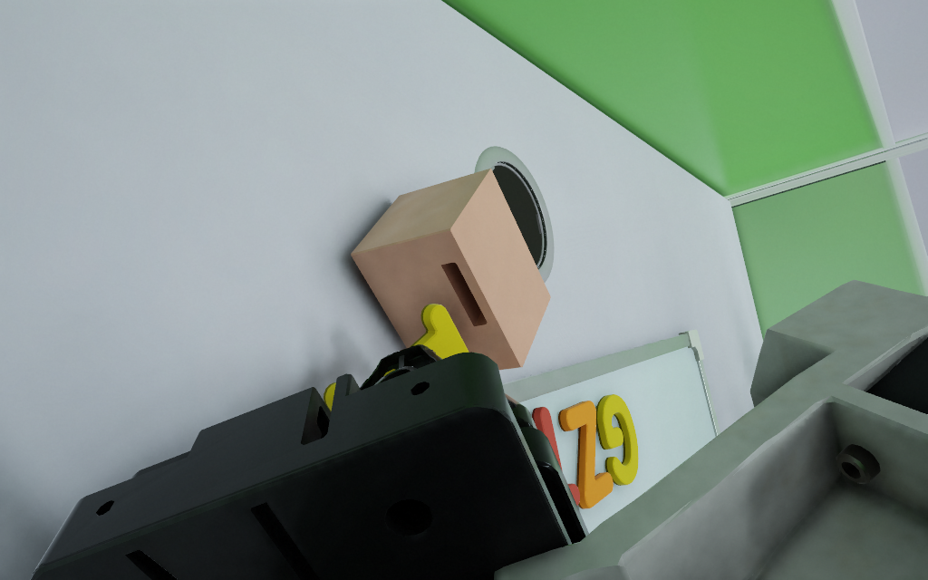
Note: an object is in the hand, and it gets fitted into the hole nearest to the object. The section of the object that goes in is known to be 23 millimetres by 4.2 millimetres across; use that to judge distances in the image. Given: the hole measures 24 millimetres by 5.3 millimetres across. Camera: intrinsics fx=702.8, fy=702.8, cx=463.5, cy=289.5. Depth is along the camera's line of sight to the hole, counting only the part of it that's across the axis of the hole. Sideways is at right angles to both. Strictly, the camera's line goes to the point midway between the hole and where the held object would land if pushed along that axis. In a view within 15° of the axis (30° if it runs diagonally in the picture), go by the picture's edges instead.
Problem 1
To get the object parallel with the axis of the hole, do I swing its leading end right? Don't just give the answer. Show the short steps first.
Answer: Leading end at (455, 331)
10 mm back along its center line: (433, 352)
If it were straight, that would be at (443, 353)
The difference has a component of 9.7 px left
At about 3.53 px/mm, that's 9.7 / 3.53 = 2.7 mm
Its back end leans asin(2.7 / 10) = 16° that way, so its leading end points right
Answer: No

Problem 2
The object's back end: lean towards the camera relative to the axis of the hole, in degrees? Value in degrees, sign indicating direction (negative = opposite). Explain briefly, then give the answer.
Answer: Leading end at (455, 331)
10 mm back along its center line: (433, 352)
If it were straight, that would be at (443, 353)
The difference has a component of 5.3 px away from the camera
At about 2.4 px/mm, that's 5.3 / 2.4 = 2.2 mm
Its back end leans asin(2.2 / 10) = 13° that way, so its leading end points towards the camera
Answer: -13

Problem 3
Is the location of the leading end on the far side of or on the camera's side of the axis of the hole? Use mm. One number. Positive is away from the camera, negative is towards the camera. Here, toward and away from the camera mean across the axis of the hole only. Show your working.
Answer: Leading end at (455, 331), hole at (465, 295)
Gap along the axis ≈ 14.9 mm
Pushed straight in, it lands at (472, 301)
Its miss has a component of 1.8 px away from the camera
Scale that way ≈ 2.4 px/mm
Offset = 1.8 / 2.4 = 0.8 mm
Answer: 0.8

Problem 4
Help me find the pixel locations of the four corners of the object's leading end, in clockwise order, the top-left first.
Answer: (435, 301), (445, 301), (474, 360), (465, 359)

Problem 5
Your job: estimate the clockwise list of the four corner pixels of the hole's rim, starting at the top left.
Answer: (440, 265), (455, 261), (488, 324), (473, 326)

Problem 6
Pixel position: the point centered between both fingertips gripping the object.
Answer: (412, 373)
